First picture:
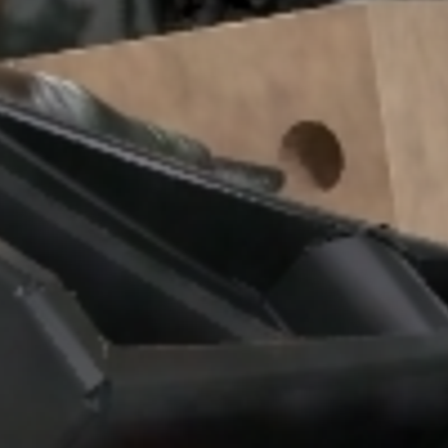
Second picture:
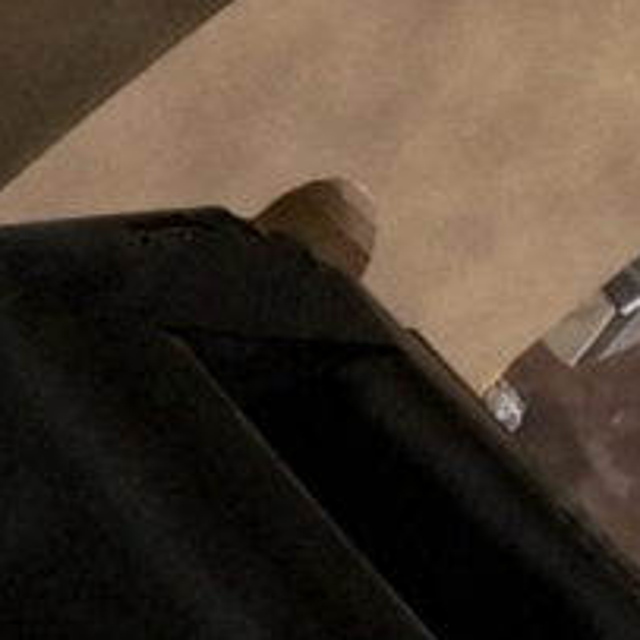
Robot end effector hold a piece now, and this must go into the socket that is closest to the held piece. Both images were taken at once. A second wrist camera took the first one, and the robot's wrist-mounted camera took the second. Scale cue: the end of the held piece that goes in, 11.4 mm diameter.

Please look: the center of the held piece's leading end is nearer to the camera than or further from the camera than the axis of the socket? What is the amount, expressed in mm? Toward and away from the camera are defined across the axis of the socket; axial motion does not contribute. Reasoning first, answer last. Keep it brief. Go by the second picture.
The second picture: leading end at (389, 356), socket at (294, 269)
The first picture: leading end at (274, 180), socket at (310, 158)
Let g be the gap along the axis, d the offset away from the second picture's camera, and s the offset downward in the second picture
s ≈ -0.2 mm
In the second picture it looks 7.8 mm out along the axis: 0.77 g + 0.63 d = 7.8
In the first picture it looks 2.4 mm across the axis (down is positive): -0.99 d - 0.16 s = 2.4
Solving: g = 12.1 mm, d = -2.4 mm
Answer: 2.4 mm nearer
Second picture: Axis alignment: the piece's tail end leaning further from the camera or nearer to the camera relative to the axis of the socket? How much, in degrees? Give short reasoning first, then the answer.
If it were straight, the piece would be seen about 54° from end-on
It's seen about 64° from end-on
Its tail end leans 64 - 54 = 10° further from the camera, so its leading end points nearer to the camera
Answer: 10° further
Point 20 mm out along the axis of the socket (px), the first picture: (242, 171)
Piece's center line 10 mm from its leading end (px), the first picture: (238, 175)
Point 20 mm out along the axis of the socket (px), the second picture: (483, 451)
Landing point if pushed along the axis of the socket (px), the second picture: (280, 250)
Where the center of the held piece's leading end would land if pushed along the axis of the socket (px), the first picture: (314, 172)
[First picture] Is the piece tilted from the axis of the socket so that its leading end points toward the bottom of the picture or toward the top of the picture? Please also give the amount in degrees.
10° down
